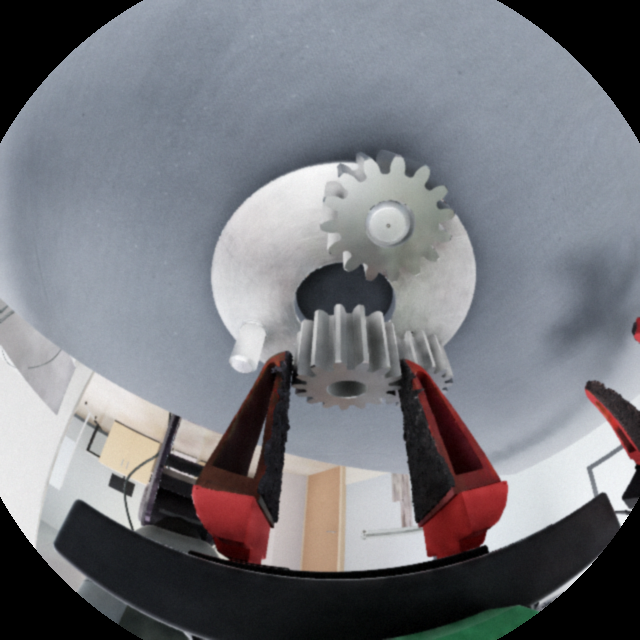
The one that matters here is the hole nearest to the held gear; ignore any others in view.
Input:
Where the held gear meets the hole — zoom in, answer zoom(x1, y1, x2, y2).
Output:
zoom(240, 220, 450, 430)
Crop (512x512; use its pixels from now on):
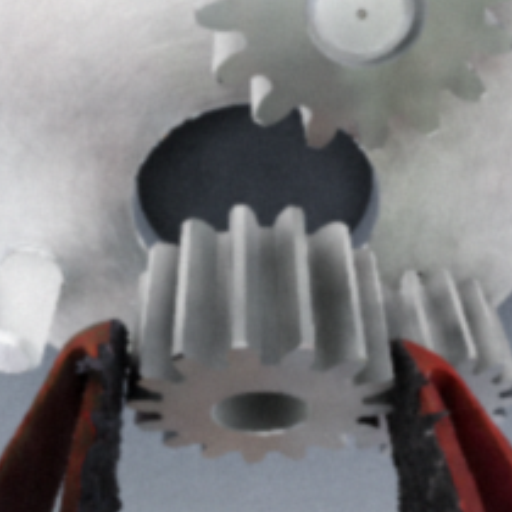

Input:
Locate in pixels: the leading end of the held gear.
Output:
(259, 286)

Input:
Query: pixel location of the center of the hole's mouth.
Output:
(256, 214)

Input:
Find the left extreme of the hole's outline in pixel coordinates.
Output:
(133, 219)

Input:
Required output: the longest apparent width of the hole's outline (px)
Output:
247 px

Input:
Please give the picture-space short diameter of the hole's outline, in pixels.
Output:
193 px

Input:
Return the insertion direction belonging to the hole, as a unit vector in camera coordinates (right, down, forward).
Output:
[0.05, -0.67, 0.74]

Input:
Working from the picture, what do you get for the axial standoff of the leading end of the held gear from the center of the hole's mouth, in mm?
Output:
20.6 mm

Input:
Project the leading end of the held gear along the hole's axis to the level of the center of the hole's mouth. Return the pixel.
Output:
(256, 214)

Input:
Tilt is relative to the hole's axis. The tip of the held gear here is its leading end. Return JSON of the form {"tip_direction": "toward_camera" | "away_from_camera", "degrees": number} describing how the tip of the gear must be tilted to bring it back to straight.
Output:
{"tip_direction": "away_from_camera", "degrees": 7}

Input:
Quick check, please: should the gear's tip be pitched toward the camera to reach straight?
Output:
No

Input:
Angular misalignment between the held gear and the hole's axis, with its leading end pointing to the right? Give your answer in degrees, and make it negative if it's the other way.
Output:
+1

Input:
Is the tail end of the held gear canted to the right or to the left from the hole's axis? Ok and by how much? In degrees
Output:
left, 1 degree
